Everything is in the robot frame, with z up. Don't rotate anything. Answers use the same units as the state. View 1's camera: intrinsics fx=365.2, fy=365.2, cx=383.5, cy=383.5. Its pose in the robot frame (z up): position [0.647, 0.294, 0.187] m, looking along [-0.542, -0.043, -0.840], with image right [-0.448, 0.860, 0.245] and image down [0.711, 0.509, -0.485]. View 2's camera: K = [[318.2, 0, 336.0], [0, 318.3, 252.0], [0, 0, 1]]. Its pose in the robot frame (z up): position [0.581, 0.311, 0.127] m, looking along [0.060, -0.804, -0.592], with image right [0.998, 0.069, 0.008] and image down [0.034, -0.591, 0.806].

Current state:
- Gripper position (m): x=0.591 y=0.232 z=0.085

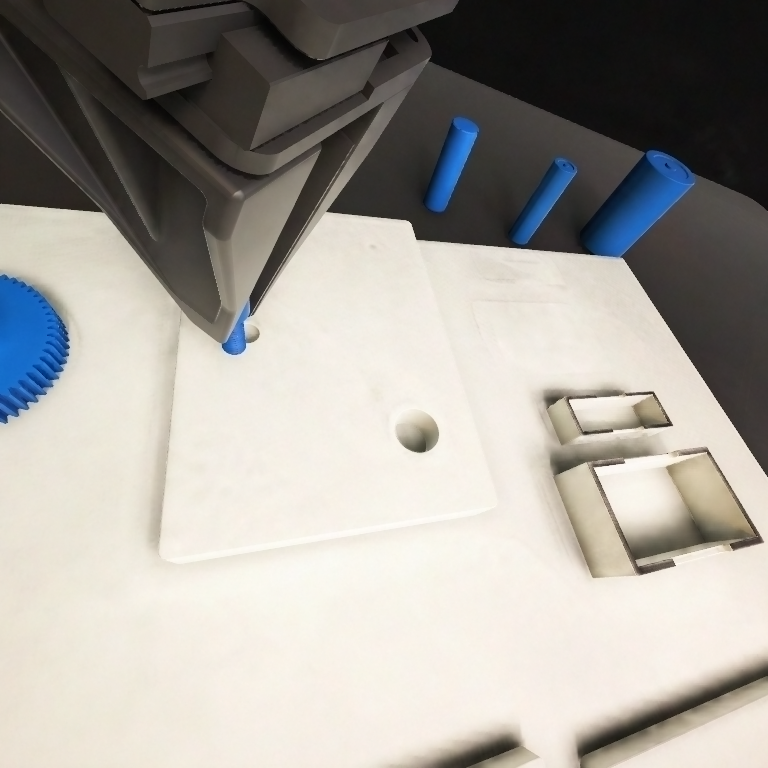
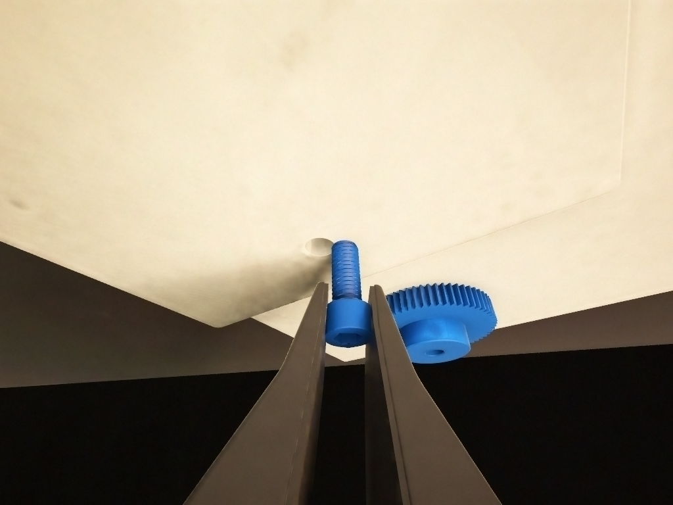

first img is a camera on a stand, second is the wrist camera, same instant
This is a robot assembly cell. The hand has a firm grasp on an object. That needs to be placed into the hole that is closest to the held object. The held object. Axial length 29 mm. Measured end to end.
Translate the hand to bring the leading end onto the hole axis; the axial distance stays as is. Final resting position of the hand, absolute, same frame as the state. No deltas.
x=0.583 y=0.232 z=0.085
